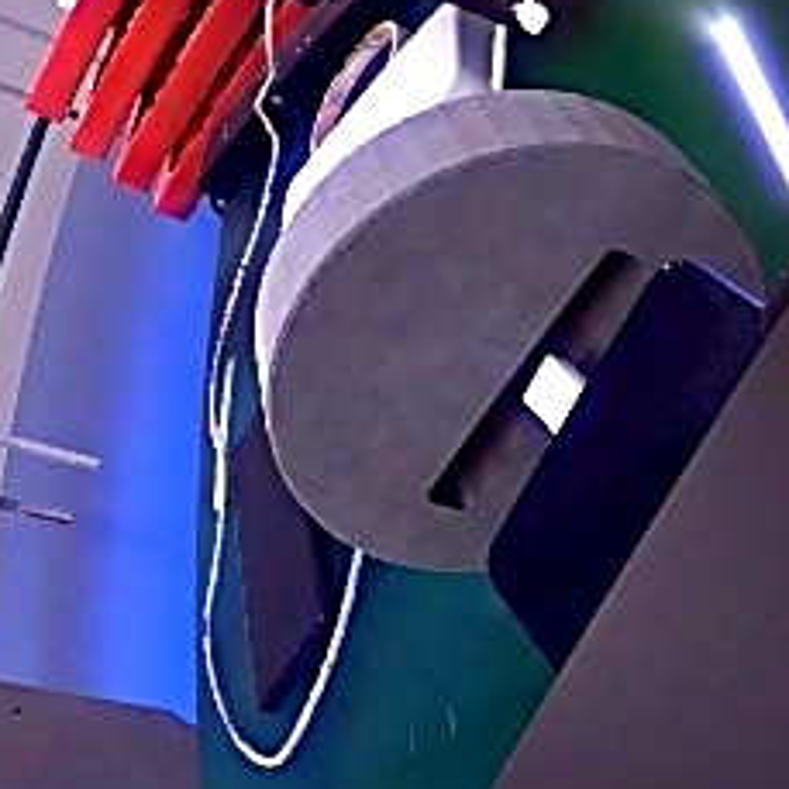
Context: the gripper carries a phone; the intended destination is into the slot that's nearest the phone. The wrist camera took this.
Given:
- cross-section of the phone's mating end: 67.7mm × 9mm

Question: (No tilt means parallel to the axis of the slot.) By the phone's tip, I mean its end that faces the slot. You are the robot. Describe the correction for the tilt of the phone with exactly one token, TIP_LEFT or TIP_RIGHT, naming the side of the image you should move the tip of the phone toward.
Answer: TIP_RIGHT
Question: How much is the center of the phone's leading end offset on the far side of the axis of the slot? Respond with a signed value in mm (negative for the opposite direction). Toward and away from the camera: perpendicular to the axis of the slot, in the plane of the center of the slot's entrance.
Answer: -2.6
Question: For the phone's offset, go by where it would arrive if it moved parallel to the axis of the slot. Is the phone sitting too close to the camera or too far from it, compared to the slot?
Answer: Too close
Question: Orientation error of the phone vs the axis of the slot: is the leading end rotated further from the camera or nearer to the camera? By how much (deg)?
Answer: 3° further
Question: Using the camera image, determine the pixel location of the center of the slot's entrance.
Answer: (531, 387)
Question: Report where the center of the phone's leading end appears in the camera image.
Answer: (544, 379)
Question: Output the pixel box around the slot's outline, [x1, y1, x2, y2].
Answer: [422, 244, 654, 512]
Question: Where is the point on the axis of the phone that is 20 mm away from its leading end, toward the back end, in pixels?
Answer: (590, 426)
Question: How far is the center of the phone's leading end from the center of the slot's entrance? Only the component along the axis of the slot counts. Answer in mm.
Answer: 2.4 mm
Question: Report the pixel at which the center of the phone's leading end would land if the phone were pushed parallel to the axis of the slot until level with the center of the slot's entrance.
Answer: (540, 372)
